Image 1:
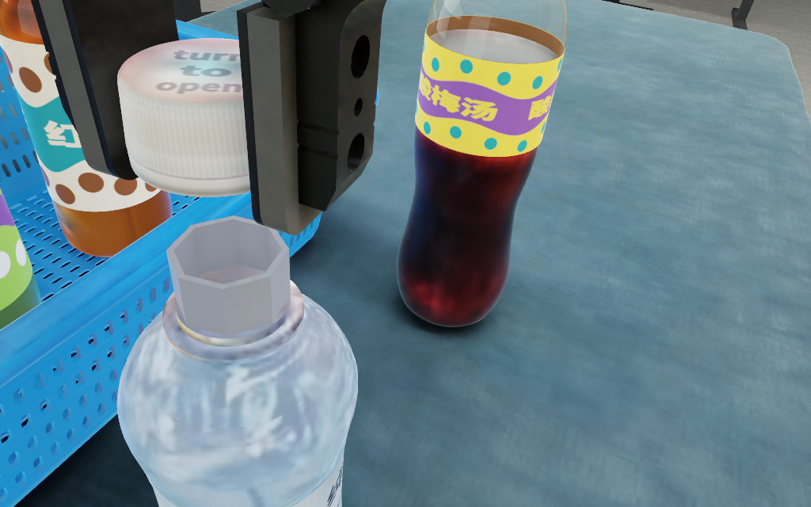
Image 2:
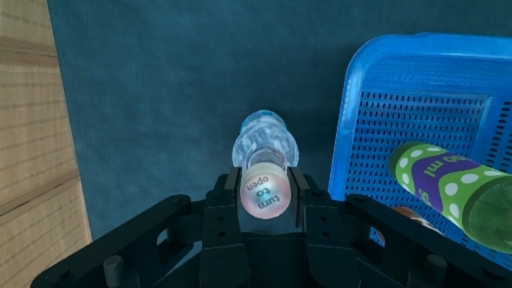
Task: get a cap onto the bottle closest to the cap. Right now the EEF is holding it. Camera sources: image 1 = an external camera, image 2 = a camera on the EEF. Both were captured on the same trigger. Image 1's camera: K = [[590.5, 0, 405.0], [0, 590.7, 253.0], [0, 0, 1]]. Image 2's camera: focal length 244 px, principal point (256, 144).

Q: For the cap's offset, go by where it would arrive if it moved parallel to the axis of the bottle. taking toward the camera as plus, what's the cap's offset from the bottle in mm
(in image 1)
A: +2.7 mm
